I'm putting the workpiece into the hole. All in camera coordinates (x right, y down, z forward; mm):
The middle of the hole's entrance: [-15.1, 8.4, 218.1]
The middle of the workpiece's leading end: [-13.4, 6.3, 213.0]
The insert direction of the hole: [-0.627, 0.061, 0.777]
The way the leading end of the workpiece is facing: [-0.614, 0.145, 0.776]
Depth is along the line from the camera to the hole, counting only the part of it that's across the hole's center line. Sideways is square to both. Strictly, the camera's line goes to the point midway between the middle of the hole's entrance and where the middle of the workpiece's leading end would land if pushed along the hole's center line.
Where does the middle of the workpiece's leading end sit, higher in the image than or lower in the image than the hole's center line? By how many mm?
Higher, 1.9 mm

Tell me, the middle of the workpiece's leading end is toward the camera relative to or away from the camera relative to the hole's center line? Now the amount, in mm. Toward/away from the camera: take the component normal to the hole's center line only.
Toward, 1.9 mm

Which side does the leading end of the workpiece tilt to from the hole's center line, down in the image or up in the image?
Down

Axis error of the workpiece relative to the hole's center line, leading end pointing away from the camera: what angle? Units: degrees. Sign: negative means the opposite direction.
0.4
